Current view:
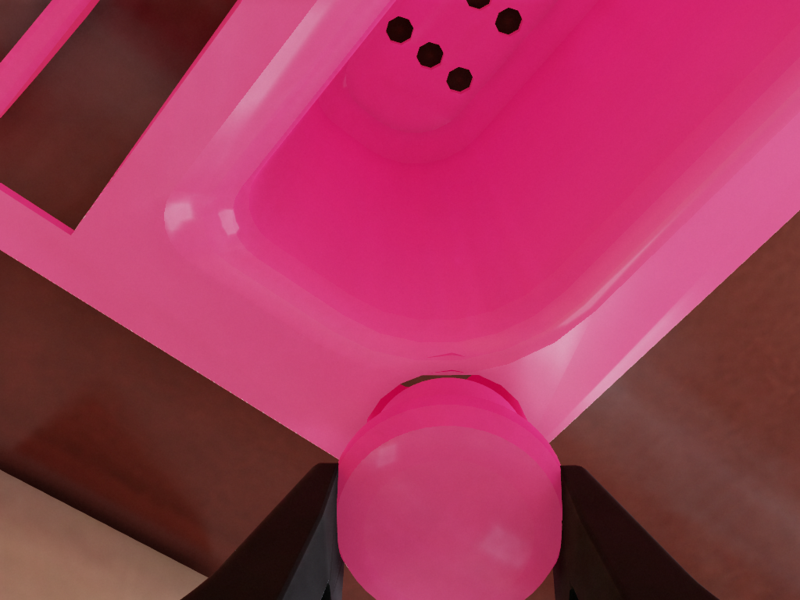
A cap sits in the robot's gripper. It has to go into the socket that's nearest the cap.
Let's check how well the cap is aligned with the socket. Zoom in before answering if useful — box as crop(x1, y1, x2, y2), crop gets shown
crop(240, 200, 640, 600)
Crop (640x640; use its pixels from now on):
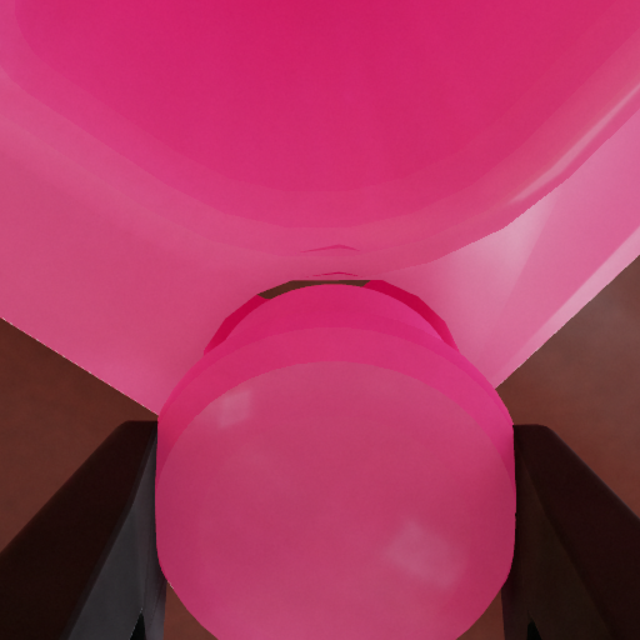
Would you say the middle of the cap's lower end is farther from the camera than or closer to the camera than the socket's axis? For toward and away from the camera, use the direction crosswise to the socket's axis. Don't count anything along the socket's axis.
Closer
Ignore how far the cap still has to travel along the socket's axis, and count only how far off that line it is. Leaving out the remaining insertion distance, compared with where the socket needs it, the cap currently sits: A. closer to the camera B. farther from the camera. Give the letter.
A
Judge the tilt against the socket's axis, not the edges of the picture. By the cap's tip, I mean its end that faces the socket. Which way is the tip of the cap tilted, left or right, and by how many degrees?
Right, 4.2 degrees
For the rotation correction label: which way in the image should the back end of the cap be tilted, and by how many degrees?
Right, 4.2°
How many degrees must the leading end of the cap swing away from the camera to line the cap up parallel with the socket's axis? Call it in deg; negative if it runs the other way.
-10.3
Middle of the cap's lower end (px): (334, 400)
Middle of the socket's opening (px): (330, 382)
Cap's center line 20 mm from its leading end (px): (334, 525)
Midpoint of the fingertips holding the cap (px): (333, 484)
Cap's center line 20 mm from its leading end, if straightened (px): (359, 562)
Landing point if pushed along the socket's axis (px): (328, 367)
